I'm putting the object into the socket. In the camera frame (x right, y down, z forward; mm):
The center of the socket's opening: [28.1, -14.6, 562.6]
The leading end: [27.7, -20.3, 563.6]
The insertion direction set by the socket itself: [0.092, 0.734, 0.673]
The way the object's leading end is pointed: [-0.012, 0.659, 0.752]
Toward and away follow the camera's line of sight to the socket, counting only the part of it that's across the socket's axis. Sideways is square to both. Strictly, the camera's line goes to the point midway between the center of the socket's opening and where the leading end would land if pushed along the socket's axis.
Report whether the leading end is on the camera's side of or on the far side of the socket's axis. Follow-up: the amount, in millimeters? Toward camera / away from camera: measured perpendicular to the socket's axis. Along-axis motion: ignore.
5 mm to the far side

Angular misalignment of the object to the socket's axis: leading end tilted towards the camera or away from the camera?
away

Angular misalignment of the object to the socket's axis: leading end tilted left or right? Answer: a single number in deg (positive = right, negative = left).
-6
